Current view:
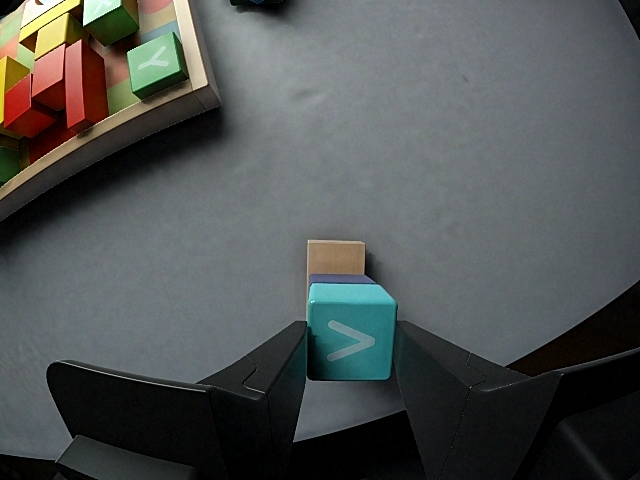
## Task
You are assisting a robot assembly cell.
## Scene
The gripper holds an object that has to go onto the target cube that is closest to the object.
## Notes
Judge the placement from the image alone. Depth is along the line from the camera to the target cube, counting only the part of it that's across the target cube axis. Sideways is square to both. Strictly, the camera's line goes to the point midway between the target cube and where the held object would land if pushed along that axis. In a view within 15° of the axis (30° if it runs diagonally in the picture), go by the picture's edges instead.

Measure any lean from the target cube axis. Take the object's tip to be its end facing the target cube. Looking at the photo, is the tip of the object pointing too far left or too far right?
It's pointing too far right.
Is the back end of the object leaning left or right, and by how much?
Left, 3°
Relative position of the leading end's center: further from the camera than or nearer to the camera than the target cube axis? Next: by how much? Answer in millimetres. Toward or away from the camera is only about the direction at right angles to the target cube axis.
Nearer, 0.3 mm
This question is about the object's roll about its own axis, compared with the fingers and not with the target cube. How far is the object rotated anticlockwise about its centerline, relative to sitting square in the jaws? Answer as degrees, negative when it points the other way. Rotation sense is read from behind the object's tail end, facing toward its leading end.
-1
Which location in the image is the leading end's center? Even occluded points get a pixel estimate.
[345, 318]
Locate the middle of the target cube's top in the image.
[344, 316]
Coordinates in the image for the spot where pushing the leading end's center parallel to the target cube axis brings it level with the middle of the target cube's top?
[344, 316]
